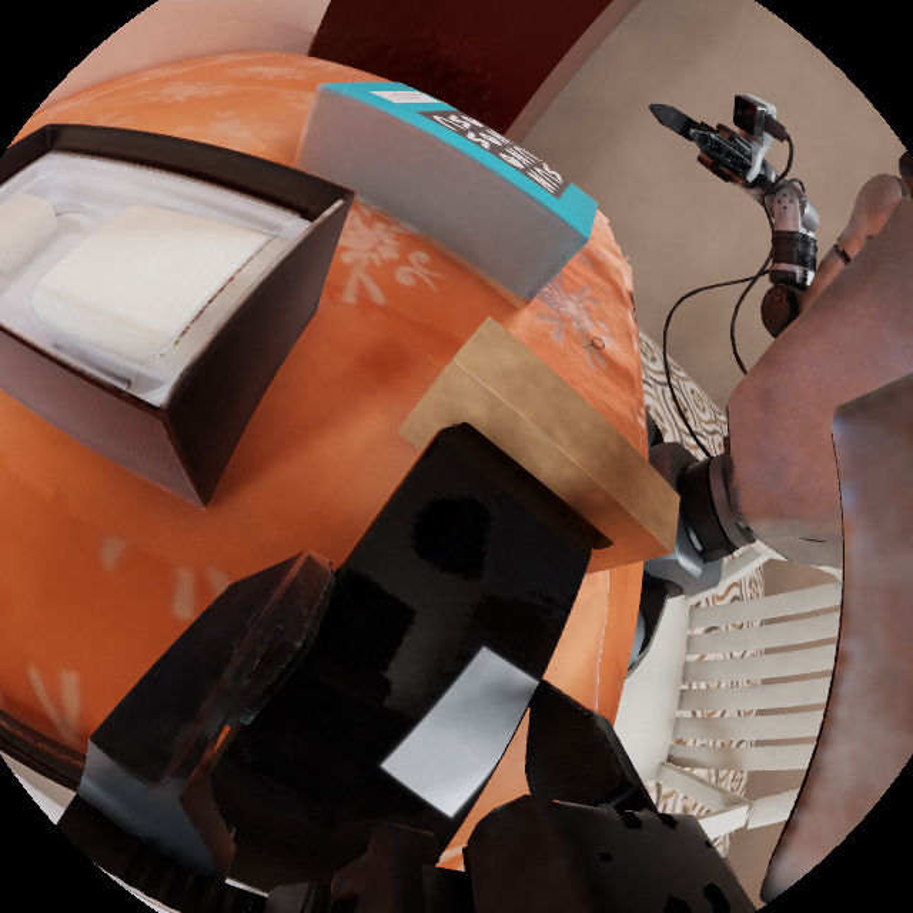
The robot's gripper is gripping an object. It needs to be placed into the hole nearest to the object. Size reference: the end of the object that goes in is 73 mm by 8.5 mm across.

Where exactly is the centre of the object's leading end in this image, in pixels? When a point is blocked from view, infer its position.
(525, 486)
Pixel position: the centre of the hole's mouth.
(538, 493)
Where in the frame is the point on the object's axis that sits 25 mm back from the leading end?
(495, 544)
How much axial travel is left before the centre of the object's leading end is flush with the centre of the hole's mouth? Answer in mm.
1.2 mm
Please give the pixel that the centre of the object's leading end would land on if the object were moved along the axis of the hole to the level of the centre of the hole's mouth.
(526, 483)
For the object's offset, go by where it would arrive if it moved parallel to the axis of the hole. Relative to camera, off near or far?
Near
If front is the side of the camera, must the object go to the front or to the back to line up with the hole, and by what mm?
To the back, 2.4 mm.
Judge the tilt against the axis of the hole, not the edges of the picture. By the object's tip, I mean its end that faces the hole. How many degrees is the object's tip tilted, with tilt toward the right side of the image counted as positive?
2°
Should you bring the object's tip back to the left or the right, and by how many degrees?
The left, 2°
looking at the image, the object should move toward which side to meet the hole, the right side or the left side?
the right side
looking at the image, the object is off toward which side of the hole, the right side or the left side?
the left side
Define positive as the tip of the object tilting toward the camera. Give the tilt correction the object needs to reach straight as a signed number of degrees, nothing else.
-2
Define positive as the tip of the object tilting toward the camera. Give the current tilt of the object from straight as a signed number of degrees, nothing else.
2
